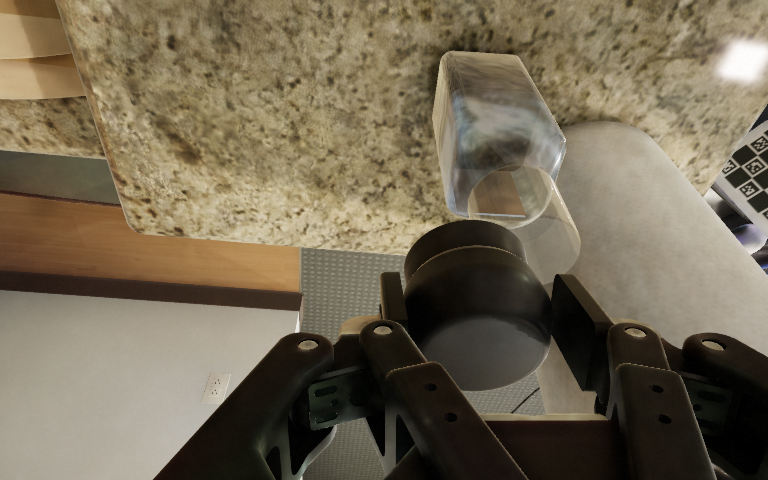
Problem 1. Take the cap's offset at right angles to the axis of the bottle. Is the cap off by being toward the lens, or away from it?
Toward the lens, 21.5 mm.
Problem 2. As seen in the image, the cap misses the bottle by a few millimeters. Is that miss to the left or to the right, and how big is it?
To the left, 26.8 mm
